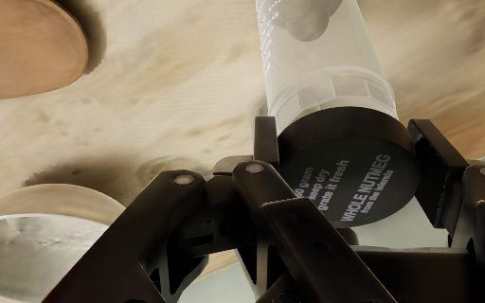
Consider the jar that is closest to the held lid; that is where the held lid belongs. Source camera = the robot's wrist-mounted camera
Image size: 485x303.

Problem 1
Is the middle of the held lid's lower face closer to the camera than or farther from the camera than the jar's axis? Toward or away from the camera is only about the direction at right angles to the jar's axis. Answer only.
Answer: farther
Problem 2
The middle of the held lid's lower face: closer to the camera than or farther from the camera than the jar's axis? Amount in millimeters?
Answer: 6.2 mm farther
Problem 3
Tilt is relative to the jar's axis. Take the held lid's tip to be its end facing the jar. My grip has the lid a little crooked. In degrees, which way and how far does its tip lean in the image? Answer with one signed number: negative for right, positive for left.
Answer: -6°
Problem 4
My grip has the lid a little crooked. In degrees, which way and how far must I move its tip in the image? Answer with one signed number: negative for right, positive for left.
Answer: 6°
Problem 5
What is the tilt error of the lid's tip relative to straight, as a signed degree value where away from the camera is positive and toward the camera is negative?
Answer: +4°
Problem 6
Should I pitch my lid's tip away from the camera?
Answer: No.
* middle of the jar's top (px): [337, 141]
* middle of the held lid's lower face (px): [340, 158]
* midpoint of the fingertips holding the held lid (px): [337, 139]
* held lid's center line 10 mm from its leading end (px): [343, 180]
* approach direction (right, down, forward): [-0.07, -0.76, 0.64]
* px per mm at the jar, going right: 2.9
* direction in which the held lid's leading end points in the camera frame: [0.04, -0.74, 0.67]
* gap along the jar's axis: 2.9 mm
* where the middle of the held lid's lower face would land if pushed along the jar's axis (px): [338, 152]
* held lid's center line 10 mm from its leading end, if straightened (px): [346, 181]
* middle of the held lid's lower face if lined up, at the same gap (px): [338, 147]
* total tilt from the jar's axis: 7°
